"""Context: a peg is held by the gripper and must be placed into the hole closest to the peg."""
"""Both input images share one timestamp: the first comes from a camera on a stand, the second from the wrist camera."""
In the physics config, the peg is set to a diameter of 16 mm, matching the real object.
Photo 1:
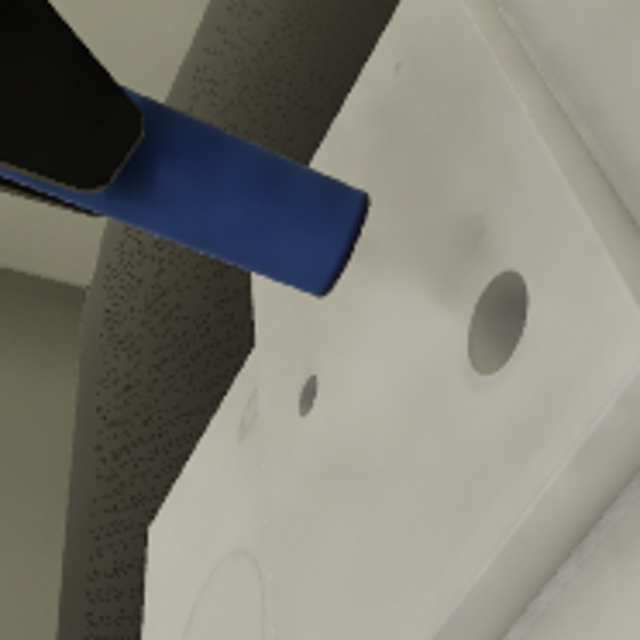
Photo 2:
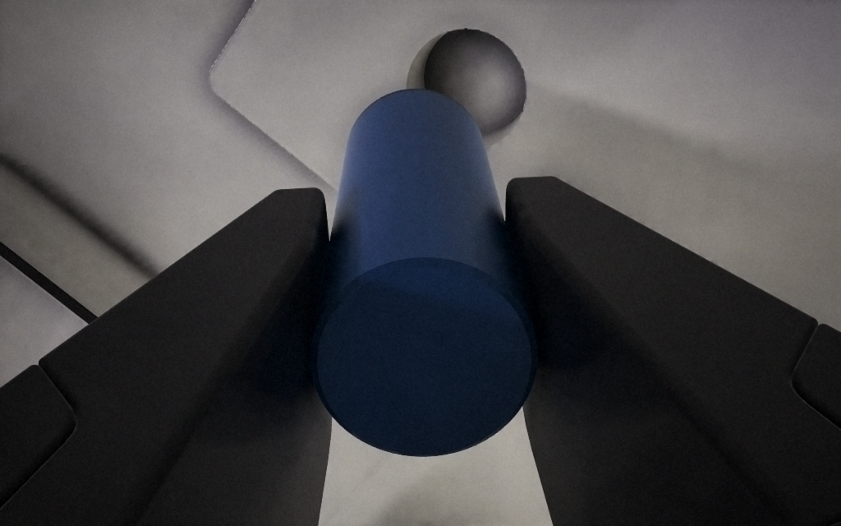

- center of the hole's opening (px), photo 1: x=496, y=321
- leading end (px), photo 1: x=347, y=246
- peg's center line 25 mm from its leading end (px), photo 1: x=165, y=171
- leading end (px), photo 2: x=415, y=155
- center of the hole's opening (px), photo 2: x=465, y=90
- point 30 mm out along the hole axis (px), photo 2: x=427, y=127
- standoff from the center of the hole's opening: 27.2 mm
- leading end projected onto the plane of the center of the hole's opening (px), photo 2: x=451, y=117
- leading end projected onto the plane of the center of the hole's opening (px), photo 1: x=508, y=298
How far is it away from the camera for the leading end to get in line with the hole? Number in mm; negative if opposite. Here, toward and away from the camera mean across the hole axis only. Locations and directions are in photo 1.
1.5
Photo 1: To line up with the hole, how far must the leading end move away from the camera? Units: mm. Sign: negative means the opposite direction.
1.5
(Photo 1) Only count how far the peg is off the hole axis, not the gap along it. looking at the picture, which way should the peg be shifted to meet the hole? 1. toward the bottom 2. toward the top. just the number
1
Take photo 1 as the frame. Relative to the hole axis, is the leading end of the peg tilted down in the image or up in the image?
down
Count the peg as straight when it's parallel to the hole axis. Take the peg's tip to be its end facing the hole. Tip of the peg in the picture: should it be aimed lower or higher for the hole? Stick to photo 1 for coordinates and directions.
higher
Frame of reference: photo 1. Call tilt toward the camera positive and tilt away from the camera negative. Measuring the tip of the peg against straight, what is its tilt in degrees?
+12°
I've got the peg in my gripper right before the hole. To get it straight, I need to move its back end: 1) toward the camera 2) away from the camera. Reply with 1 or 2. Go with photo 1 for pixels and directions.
1
